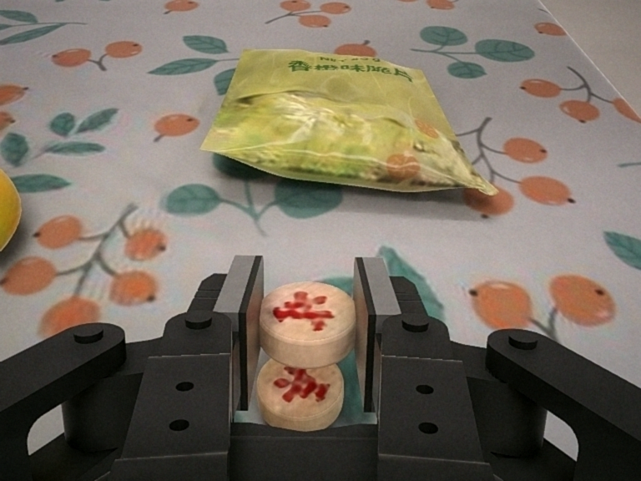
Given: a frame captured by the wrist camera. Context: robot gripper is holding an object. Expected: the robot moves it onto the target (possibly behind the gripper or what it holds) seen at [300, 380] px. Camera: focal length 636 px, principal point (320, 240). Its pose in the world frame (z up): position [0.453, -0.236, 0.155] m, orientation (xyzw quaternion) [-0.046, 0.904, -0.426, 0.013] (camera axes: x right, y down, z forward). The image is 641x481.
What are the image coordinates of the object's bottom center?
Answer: (307, 338)

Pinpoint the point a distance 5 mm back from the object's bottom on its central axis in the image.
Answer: (307, 322)

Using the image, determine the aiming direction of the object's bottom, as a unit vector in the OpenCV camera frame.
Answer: [-0.02, 0.86, 0.51]

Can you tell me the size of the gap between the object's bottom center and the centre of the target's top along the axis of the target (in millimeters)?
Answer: 23.8 mm

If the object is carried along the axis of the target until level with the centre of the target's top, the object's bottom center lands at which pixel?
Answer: (307, 396)

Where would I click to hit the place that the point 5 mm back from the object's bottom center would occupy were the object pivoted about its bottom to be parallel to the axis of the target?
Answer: (307, 324)

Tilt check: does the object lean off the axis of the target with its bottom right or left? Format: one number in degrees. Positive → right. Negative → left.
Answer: 0

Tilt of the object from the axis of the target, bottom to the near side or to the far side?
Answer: Near side

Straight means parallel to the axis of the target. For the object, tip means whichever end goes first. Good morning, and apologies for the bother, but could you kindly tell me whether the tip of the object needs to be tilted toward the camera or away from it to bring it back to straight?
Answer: Away

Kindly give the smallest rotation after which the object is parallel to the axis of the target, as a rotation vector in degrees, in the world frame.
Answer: [-9, -1, 0]

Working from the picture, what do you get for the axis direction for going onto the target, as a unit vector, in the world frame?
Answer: [0.00, 0.00, -1.00]

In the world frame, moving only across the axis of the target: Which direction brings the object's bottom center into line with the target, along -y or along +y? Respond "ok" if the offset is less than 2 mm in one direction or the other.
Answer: -y

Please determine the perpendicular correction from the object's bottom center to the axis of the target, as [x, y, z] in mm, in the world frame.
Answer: [2.7, -5.3, 0.0]

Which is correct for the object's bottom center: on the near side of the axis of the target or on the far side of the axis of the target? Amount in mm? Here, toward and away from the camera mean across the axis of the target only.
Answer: Near side, 5.6 mm

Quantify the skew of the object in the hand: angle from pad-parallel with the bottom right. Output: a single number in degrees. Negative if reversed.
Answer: 0
